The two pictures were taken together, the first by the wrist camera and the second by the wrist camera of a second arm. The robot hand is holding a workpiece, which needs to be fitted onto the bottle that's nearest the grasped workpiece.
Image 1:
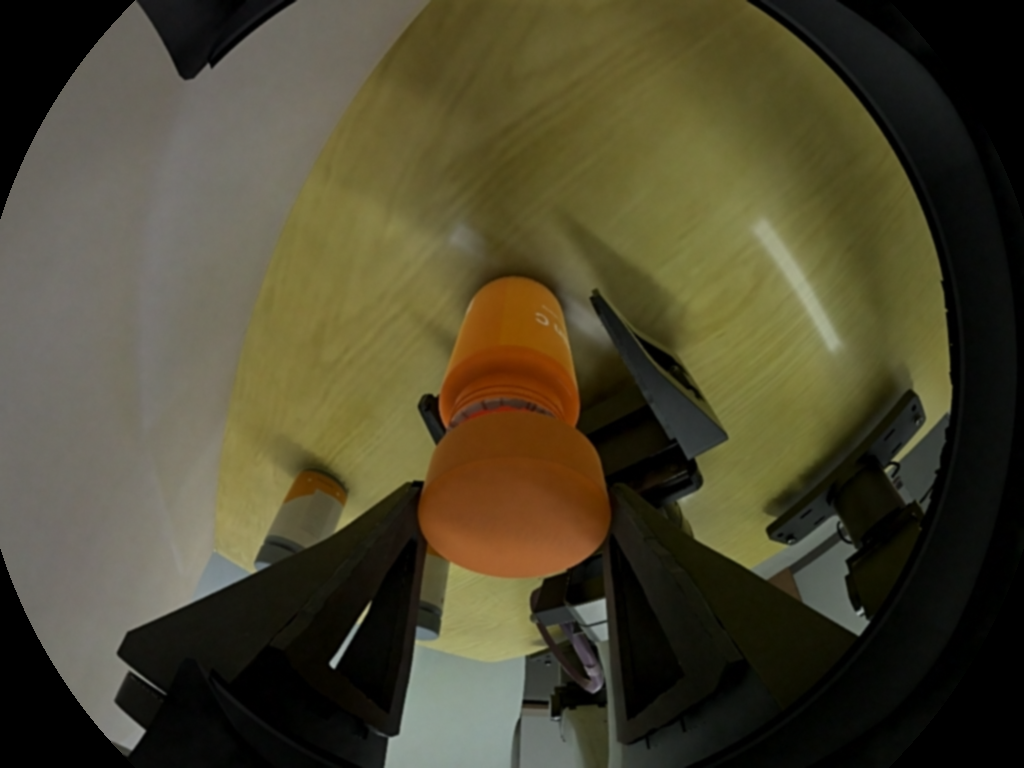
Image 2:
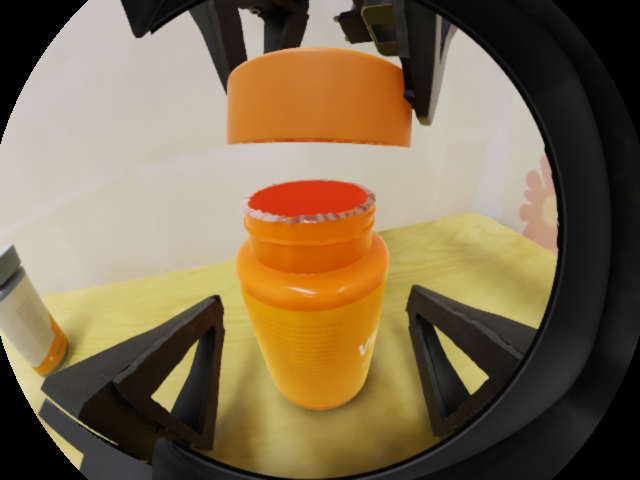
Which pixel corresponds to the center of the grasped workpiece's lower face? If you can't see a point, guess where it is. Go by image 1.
(515, 481)

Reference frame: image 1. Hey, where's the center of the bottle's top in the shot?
(506, 448)

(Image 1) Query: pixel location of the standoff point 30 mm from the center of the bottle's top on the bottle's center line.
(501, 526)

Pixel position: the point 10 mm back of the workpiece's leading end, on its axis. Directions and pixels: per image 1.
(514, 507)

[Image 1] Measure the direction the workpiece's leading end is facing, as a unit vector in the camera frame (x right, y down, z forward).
[0.02, -0.49, 0.87]

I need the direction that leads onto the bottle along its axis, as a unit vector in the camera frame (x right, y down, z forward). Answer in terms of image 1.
[0.03, -0.57, 0.82]

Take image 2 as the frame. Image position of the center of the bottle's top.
(308, 193)

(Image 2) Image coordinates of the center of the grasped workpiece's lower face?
(318, 141)

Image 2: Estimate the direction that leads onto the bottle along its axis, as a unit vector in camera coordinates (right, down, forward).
[0.04, 0.88, 0.47]

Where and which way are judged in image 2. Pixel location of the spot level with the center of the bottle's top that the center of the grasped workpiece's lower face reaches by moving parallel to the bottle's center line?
(320, 193)

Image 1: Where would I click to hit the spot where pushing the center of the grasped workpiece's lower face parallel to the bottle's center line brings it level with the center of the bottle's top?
(516, 445)

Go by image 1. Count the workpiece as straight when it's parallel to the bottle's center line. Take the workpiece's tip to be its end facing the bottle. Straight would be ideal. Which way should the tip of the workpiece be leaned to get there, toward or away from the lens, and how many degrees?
Toward the lens, 5°

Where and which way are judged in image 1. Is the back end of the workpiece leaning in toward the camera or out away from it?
toward

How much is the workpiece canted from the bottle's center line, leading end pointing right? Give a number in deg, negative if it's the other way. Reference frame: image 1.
0

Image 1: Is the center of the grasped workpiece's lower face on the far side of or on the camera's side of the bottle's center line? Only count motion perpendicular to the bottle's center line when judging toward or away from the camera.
camera's side

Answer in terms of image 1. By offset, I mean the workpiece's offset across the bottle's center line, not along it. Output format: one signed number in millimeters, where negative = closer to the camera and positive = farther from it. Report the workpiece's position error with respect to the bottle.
-2

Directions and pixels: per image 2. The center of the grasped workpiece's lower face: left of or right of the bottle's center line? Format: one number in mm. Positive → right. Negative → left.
4

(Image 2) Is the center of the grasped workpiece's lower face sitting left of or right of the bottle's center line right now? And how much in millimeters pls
4 mm right
